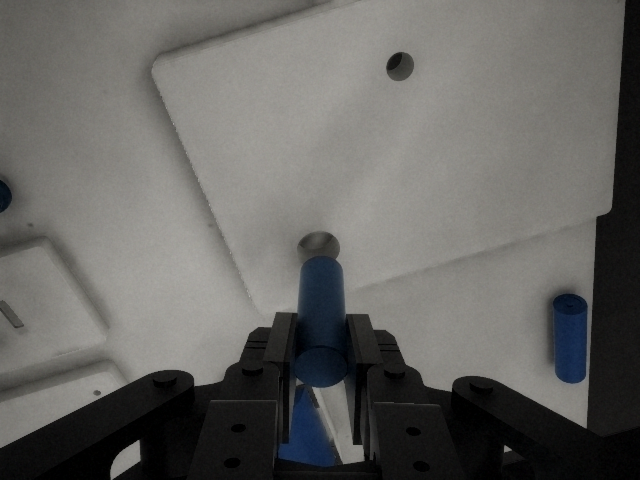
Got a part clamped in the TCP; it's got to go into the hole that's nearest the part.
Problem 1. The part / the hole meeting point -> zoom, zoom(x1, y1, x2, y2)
zoom(210, 200, 440, 430)
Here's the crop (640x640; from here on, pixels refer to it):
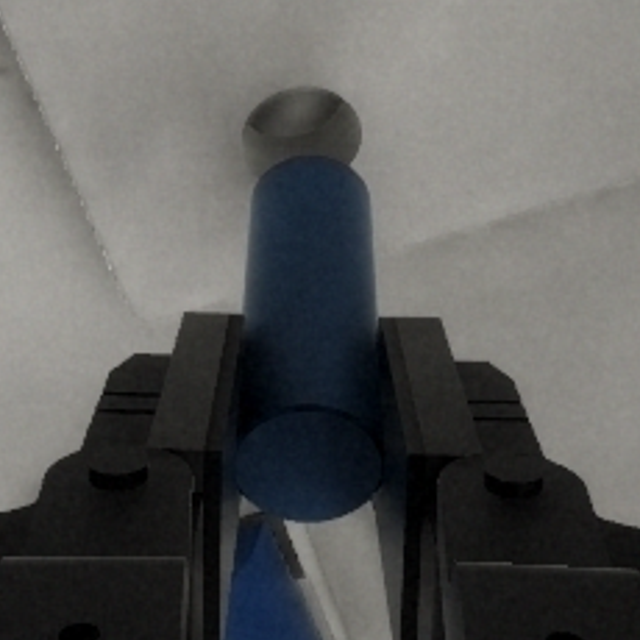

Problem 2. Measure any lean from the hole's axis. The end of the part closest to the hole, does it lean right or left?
It leans right.

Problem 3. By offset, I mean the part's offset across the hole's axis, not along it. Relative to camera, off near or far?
Far

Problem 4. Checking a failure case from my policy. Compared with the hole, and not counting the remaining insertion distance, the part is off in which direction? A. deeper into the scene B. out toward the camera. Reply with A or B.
A

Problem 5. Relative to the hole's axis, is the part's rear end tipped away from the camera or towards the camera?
towards

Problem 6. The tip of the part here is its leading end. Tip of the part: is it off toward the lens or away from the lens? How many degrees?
Away from the lens, 5.3°
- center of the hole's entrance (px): (301, 139)
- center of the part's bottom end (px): (310, 204)
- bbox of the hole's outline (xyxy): [241, 87, 360, 189]
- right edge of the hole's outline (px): (360, 125)
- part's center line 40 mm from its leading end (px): (310, 401)
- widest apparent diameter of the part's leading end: 121 px
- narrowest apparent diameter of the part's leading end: 102 px
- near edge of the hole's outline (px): (289, 89)
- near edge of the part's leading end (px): (298, 153)
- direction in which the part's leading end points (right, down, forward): [0.01, -0.47, 0.88]
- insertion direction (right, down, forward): [-0.14, -0.52, 0.84]
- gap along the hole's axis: 12 mm
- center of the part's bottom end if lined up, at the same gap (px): (314, 190)
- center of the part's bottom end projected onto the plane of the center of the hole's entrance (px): (298, 153)
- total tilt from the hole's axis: 9.0 deg
